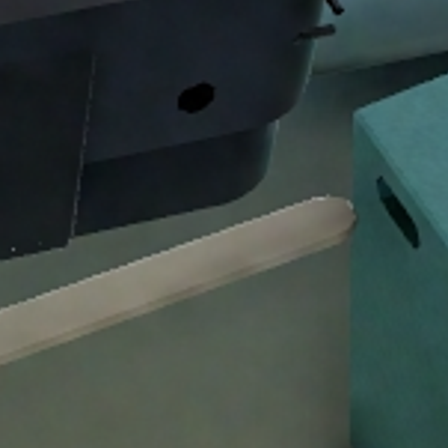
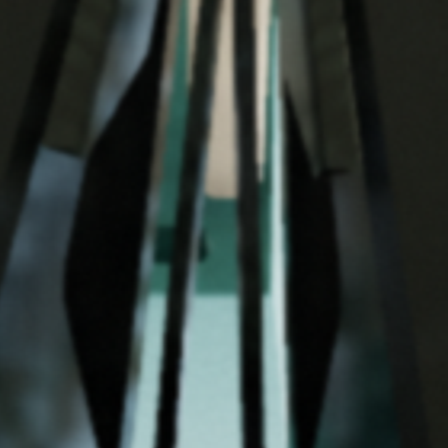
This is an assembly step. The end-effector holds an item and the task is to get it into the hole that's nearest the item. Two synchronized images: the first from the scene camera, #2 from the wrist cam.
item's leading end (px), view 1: (355, 210)
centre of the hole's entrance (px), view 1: (398, 213)
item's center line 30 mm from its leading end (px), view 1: (60, 316)
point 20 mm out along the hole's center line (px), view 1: (204, 292)
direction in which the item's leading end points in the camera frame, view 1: [0.94, -0.33, 0.12]
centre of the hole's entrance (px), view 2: (161, 244)
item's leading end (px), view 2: (225, 194)
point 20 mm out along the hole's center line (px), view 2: (138, 113)
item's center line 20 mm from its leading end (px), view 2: (227, 52)
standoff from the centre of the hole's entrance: 1.7 mm
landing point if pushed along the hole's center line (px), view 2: (226, 204)
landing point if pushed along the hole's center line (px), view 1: (371, 204)
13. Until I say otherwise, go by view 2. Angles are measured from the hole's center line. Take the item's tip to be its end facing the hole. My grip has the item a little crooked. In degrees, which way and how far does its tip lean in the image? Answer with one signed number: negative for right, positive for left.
4°
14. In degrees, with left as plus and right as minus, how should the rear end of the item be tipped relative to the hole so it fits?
+4°
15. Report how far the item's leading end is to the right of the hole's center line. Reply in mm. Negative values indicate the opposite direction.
5.8
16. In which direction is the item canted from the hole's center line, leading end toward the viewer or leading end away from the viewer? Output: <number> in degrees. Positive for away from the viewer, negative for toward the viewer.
-1
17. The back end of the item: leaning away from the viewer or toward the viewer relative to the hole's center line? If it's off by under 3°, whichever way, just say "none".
none
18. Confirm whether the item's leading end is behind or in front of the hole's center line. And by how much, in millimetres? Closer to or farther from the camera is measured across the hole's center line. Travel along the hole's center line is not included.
behind, 3.4 mm
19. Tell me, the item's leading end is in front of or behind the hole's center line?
behind
